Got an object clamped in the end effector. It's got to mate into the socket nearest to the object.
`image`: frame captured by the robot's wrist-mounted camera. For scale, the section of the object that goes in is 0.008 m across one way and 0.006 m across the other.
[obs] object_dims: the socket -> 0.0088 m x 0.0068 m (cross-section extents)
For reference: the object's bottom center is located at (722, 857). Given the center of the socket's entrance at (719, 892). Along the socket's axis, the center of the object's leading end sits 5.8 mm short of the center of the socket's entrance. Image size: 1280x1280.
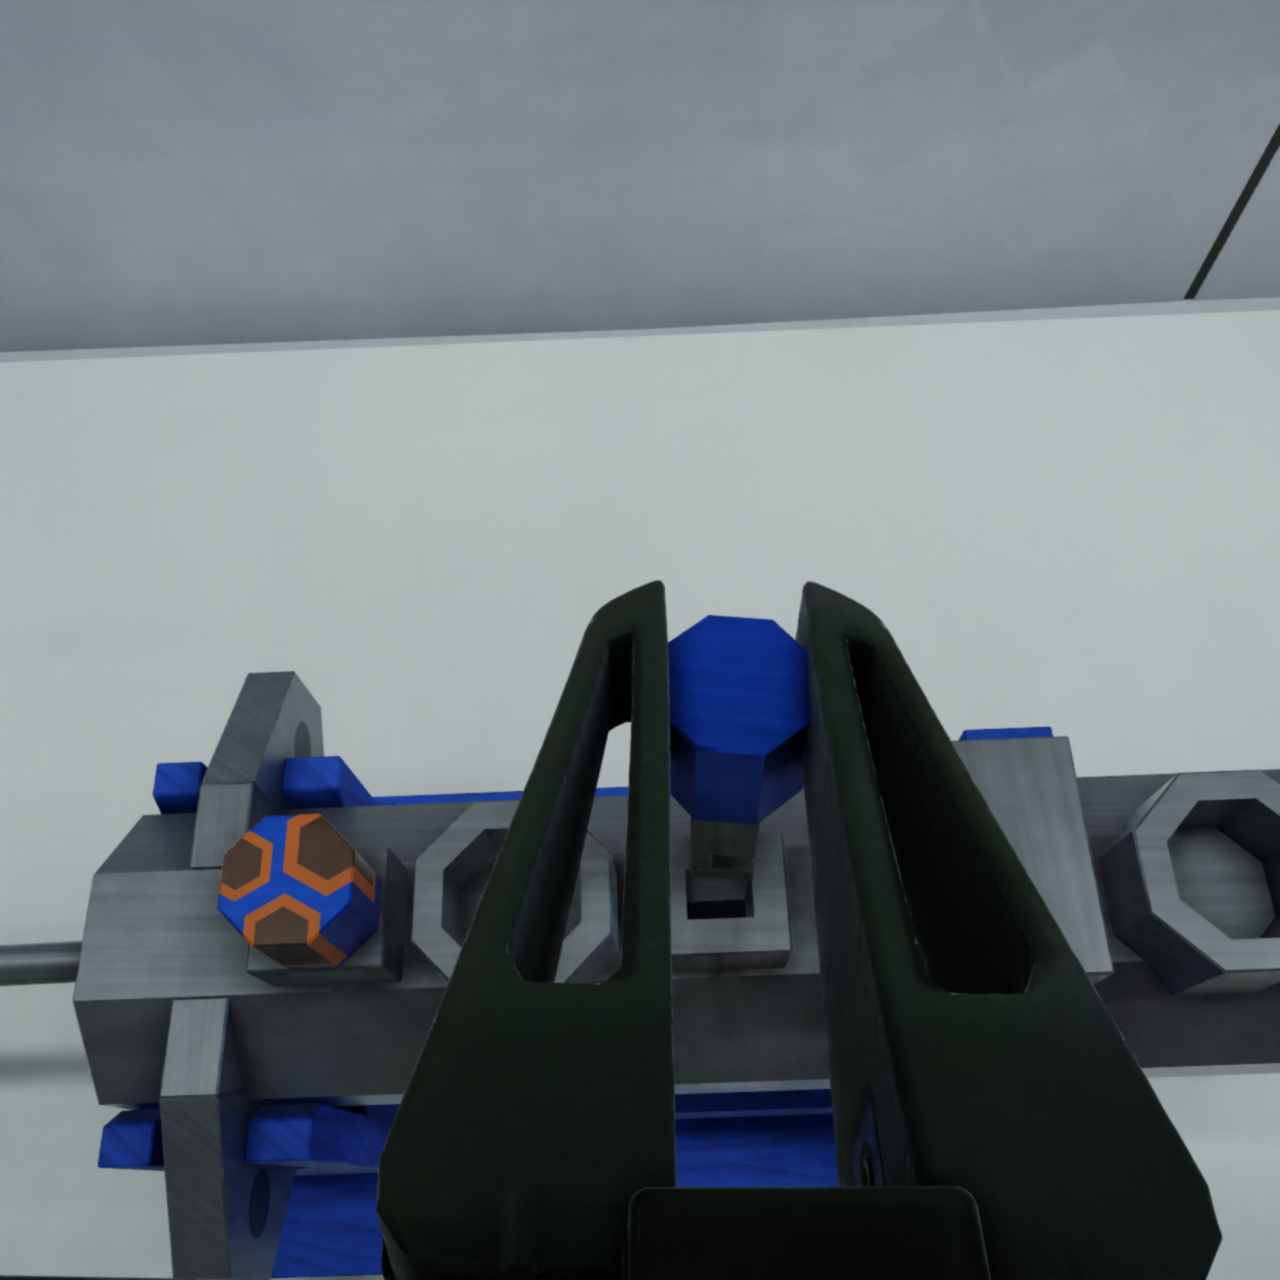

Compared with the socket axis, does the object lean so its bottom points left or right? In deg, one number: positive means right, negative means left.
-1

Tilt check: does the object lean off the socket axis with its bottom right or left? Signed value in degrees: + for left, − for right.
1

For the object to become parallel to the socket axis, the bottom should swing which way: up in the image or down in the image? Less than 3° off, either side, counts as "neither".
Up

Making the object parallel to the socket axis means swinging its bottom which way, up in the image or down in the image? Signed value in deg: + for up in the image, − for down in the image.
9

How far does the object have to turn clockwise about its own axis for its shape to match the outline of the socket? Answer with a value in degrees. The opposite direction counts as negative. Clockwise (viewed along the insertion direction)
-8

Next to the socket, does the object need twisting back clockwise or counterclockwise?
counterclockwise

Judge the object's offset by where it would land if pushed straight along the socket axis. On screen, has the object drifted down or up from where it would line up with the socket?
Up

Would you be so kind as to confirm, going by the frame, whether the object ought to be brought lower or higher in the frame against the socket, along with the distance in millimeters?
Lower, 3 mm

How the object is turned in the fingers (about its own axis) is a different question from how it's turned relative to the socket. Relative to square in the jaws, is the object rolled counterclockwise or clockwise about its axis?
Clockwise

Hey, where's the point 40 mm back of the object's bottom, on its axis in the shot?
(735, 692)

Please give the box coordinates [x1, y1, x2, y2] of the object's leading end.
[689, 832, 755, 881]

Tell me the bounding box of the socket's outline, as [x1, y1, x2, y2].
[684, 866, 754, 920]

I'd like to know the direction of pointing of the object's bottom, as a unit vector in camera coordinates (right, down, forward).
[0.03, 0.56, 0.83]

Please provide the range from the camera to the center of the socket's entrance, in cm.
16.1 cm

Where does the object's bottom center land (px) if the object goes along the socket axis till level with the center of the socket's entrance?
(721, 868)

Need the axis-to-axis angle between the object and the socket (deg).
9°
